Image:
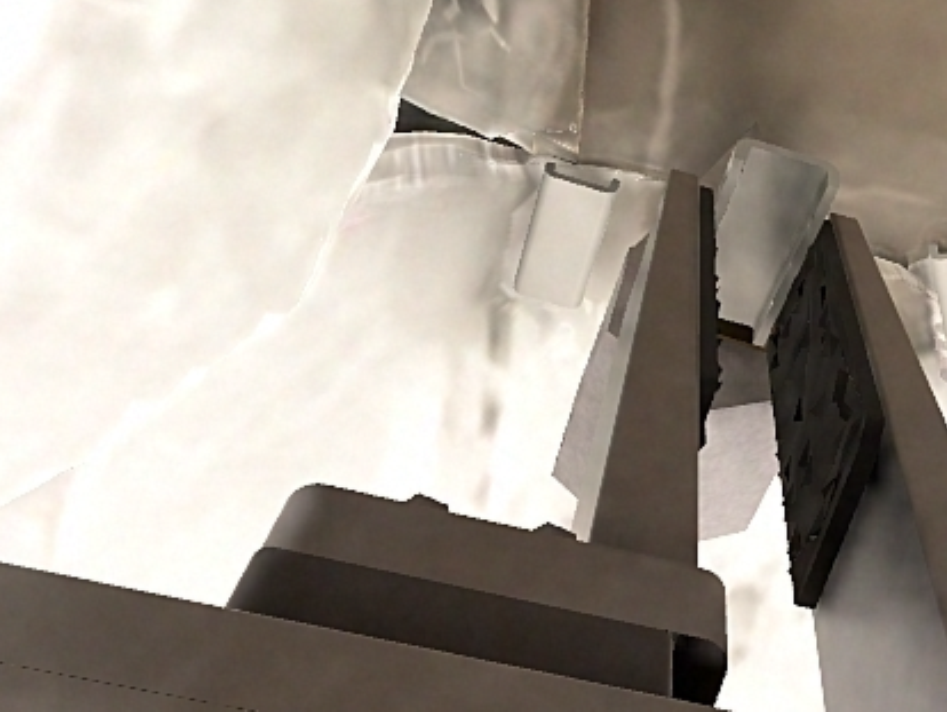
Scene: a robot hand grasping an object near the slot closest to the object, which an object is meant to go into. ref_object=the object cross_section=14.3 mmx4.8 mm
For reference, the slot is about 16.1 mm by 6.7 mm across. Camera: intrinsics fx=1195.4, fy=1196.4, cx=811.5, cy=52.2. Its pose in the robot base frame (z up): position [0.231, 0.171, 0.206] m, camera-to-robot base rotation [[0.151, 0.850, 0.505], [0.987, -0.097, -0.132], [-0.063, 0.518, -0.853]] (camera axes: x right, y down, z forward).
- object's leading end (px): [717, 321]
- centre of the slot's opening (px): [720, 317]
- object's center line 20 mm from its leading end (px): [760, 223]
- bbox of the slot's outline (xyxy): [665, 290, 772, 349]
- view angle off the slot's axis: 46°
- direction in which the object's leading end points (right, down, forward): [-0.33, 0.78, 0.53]
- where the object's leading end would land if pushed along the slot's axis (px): [711, 334]
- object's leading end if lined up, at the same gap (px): [726, 304]
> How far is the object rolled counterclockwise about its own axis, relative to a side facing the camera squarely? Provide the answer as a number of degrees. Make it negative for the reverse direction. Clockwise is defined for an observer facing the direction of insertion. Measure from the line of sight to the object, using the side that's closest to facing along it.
12
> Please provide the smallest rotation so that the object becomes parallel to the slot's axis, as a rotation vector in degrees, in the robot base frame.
[-1, -2, 0]
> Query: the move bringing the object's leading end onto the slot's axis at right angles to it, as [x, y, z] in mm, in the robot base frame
[0.4, 0.7, -3.9]
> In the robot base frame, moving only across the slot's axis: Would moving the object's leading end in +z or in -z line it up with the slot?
-z
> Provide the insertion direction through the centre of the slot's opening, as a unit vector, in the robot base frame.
[0.88, -0.48, 0.00]
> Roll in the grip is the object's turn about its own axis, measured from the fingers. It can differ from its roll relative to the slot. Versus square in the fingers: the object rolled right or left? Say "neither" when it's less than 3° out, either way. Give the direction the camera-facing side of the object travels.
neither
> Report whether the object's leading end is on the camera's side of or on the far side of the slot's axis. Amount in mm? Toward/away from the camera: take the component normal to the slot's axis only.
4.0 mm to the camera's side
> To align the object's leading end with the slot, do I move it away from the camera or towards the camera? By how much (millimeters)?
4.0 mm away
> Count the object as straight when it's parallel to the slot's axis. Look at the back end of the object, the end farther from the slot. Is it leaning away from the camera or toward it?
Toward it
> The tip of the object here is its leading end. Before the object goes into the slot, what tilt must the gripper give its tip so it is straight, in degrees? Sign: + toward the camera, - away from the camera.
+2°
